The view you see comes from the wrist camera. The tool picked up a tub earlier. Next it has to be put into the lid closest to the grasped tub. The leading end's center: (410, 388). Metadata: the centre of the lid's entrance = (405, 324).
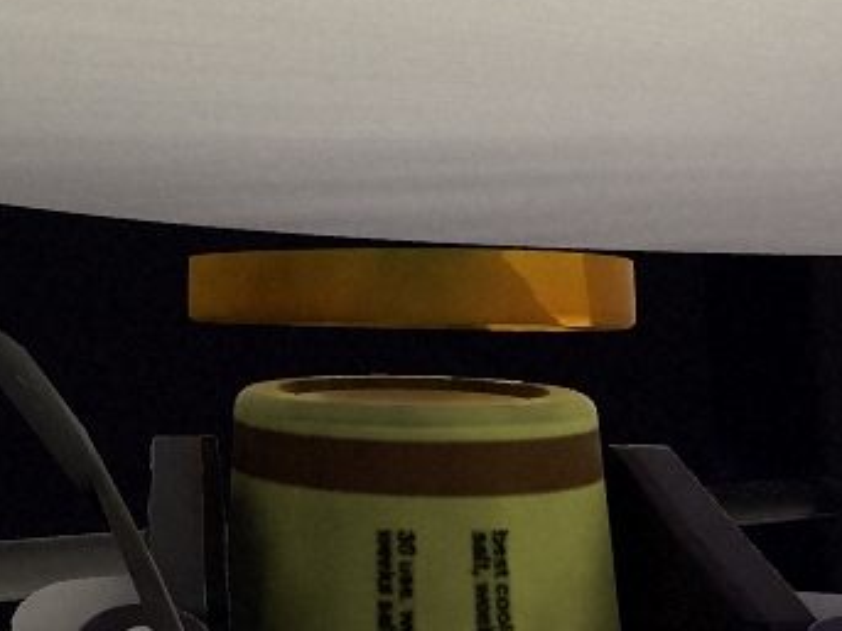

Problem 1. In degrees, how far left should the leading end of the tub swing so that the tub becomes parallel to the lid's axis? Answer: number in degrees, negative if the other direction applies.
-1
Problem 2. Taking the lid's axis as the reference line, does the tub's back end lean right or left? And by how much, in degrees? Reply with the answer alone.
right, 1 degree
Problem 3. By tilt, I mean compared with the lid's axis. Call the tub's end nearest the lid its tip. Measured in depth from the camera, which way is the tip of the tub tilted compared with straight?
Toward the camera
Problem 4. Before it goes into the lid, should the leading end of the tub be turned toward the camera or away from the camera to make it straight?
away
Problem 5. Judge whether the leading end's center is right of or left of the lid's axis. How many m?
right, 0.0004 m
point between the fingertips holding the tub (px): (401, 511)
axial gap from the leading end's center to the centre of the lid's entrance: 0.0069 m
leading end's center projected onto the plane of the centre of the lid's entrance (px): (409, 322)
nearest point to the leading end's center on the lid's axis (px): (406, 385)
